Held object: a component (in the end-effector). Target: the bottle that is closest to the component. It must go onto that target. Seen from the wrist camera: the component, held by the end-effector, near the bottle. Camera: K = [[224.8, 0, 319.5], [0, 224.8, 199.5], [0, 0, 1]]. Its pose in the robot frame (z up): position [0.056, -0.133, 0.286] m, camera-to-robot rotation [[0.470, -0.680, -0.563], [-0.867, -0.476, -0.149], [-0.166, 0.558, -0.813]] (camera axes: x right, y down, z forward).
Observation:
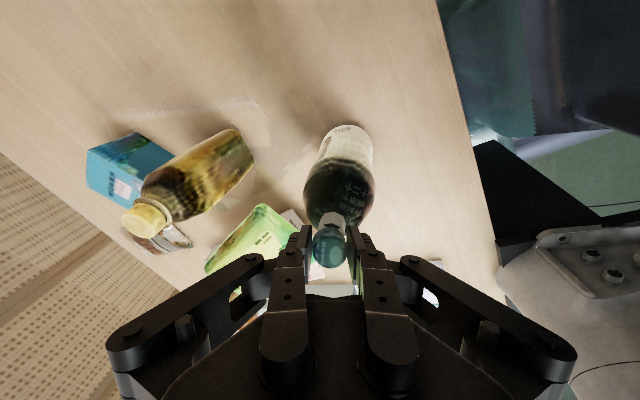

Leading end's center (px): (329, 243)
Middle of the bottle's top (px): (331, 231)
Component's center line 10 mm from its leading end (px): (329, 249)
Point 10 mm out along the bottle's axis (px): (329, 241)
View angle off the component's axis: 25°
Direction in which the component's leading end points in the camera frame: [0.00, -0.24, 0.97]
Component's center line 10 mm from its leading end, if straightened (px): (327, 253)
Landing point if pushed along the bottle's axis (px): (330, 233)
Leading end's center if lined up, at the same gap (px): (329, 241)
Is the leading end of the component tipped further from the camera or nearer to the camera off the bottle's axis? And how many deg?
22° further
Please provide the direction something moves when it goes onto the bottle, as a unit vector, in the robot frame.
[0.00, 0.00, -1.00]
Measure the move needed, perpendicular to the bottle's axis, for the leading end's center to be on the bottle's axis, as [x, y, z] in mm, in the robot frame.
[1.6, 0.8, 0.0]
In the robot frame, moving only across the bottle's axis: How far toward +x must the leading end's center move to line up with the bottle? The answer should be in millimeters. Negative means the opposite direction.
1.6
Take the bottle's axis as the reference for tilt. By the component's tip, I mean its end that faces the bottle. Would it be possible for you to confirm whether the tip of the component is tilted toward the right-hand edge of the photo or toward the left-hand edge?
It is tilted toward the left-hand edge.
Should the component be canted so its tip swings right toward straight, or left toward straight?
Right
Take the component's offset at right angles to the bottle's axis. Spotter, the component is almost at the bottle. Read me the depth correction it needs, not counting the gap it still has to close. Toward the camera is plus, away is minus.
+1.7 mm
